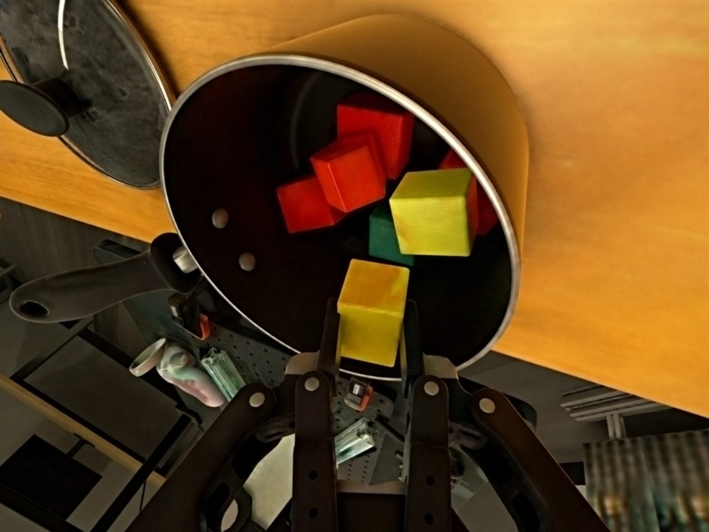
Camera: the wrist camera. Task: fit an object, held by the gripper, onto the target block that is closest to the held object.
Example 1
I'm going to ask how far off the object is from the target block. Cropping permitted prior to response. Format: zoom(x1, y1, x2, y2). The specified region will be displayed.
zoom(290, 170, 550, 430)
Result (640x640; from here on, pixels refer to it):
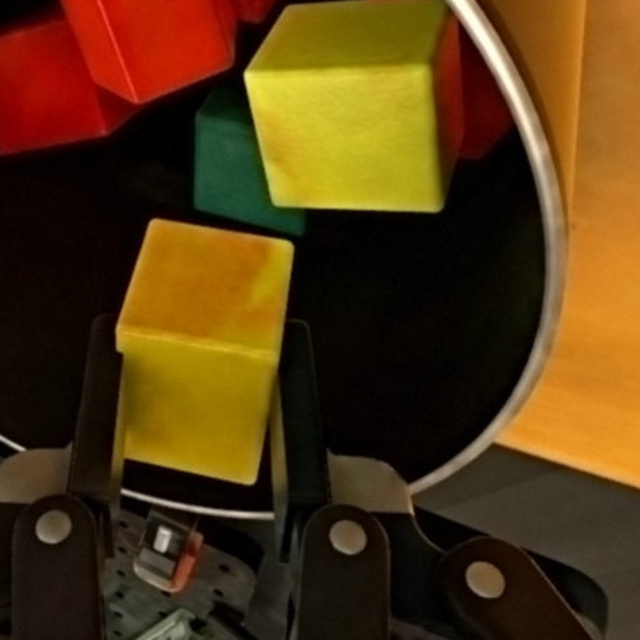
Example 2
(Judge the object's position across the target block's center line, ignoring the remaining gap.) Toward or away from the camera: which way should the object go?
Away from the camera
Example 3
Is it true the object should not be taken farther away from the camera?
No
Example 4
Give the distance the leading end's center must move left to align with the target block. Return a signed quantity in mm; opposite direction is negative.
5.7
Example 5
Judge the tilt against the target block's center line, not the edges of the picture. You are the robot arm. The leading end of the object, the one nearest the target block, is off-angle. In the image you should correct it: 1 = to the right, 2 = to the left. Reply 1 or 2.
1
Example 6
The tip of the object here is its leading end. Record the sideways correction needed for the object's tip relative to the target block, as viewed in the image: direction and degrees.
Right, 11°
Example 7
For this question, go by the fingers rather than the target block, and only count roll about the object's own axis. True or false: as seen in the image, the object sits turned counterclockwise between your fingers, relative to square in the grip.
False
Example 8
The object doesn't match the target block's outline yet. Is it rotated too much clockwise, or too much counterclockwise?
It's rotated too much clockwise.
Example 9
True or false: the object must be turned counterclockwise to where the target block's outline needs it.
True
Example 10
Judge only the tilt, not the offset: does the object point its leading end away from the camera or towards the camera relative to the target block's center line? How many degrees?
Away, 3°
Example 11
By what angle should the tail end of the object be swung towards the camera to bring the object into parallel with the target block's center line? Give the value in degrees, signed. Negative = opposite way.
-3
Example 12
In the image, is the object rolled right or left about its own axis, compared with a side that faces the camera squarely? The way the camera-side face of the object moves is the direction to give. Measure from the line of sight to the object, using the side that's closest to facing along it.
Left
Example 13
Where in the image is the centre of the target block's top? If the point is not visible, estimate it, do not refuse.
(249, 178)
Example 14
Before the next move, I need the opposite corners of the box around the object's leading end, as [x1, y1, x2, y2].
[146, 214, 295, 372]
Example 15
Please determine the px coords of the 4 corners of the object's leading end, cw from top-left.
(150, 214), (295, 237), (271, 372), (146, 350)
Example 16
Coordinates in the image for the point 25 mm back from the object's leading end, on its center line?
(193, 395)
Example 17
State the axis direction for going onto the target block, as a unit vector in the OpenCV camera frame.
[0.39, -0.63, 0.68]
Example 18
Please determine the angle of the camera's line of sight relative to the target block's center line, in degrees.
41°
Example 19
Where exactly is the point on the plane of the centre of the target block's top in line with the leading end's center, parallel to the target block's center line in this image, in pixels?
(287, 156)
